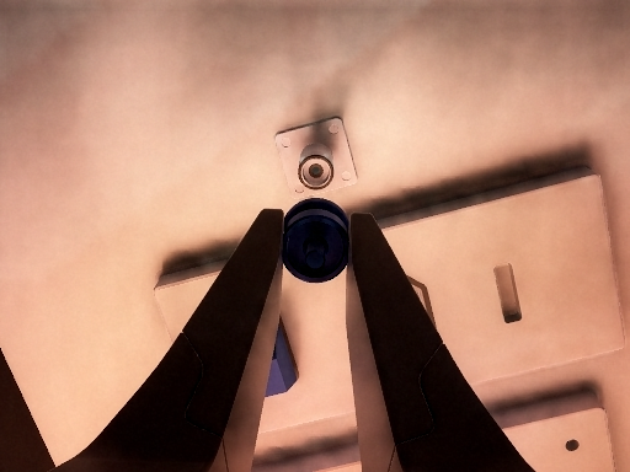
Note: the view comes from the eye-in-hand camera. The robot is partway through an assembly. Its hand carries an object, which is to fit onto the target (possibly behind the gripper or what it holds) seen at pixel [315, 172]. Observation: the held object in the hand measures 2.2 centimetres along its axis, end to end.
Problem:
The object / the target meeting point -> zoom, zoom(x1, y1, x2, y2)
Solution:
zoom(240, 110, 410, 280)
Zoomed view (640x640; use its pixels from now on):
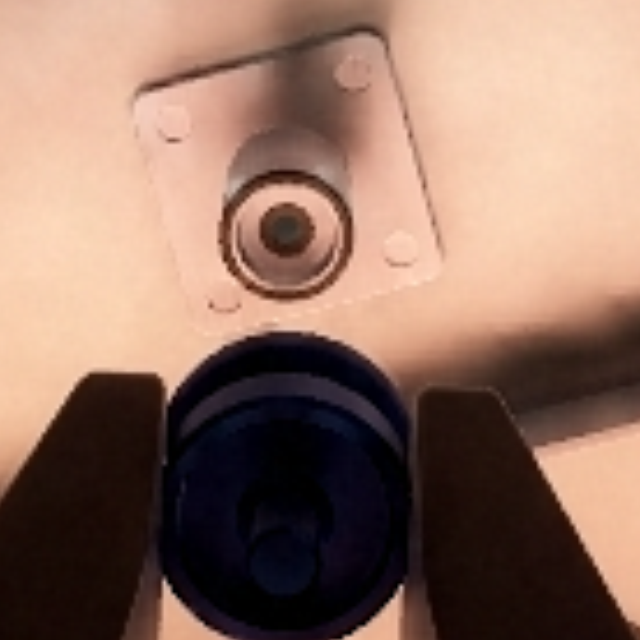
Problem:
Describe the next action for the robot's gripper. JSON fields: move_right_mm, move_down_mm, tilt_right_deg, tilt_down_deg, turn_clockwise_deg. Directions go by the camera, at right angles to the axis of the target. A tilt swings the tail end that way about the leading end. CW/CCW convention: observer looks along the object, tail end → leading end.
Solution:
{"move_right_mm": -0.2, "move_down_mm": -7.8, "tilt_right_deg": 0, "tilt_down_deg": 4, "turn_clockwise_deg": 0}
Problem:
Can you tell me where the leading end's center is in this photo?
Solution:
(286,457)
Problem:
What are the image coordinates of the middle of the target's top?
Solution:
(286,237)
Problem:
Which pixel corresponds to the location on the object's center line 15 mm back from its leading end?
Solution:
(284,527)
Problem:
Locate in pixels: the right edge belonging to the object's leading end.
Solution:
(417,457)
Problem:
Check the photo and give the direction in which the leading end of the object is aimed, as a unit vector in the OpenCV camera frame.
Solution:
[0.01, -0.24, 0.97]
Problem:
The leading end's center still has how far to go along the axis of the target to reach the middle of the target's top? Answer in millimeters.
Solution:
Can't tell exactly when looking along the axis: roughly 6 to 23 mm. A side view would settle it.
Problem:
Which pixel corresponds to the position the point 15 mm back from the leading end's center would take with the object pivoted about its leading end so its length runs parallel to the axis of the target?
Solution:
(284,549)
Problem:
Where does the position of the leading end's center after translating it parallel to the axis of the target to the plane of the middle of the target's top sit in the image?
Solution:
(289,359)
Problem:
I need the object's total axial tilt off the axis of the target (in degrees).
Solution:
4
